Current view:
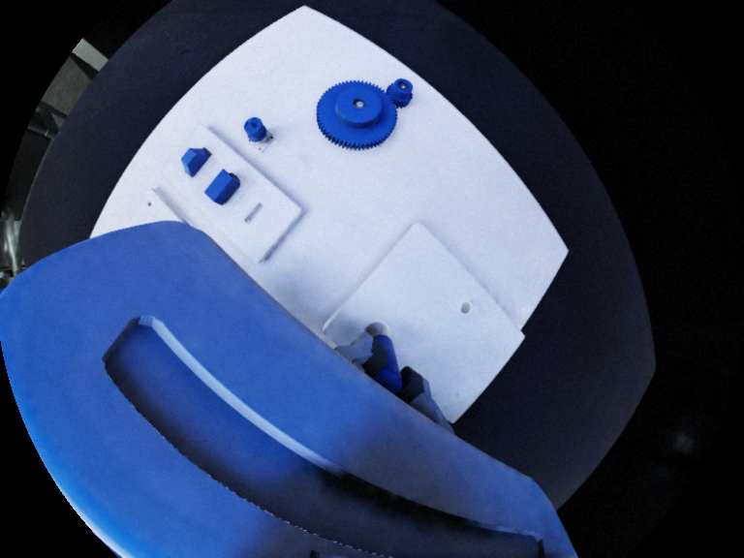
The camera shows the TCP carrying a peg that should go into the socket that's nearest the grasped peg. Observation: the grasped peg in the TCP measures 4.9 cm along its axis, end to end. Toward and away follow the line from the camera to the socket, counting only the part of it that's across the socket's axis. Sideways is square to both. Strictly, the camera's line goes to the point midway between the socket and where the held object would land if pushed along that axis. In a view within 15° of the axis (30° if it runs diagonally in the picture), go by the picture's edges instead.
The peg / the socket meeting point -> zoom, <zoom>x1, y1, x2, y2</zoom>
<zoom>340, 300, 440, 400</zoom>
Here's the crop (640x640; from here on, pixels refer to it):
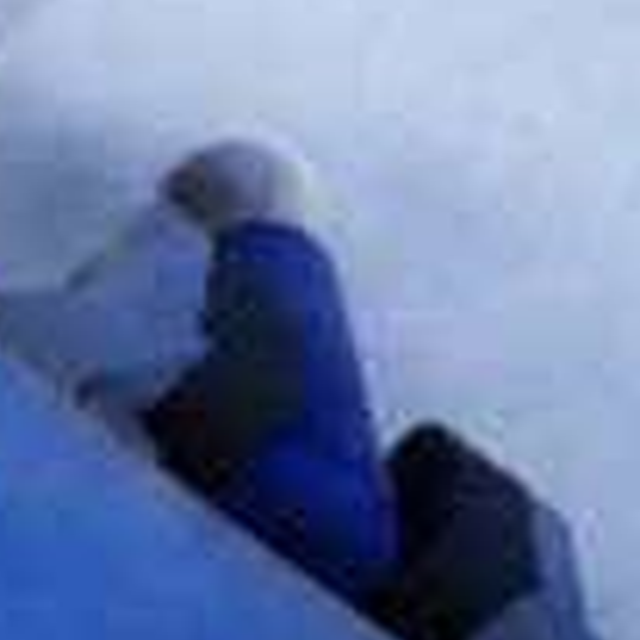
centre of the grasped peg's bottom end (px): (260, 291)
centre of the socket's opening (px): (233, 213)
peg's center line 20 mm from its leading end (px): (271, 375)
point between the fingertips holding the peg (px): (302, 407)
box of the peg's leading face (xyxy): [182, 218, 338, 361]
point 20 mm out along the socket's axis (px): (270, 273)
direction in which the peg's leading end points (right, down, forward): [-0.02, -0.13, 0.99]
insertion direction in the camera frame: [-0.17, -0.10, 0.98]
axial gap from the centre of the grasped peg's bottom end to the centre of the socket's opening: 22 mm
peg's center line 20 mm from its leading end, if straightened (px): (306, 368)
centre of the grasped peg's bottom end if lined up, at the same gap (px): (273, 279)
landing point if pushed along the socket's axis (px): (221, 224)
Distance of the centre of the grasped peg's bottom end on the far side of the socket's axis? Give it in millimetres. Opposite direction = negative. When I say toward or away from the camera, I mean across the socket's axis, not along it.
0
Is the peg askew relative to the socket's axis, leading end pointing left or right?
right
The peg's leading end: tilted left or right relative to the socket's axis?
right
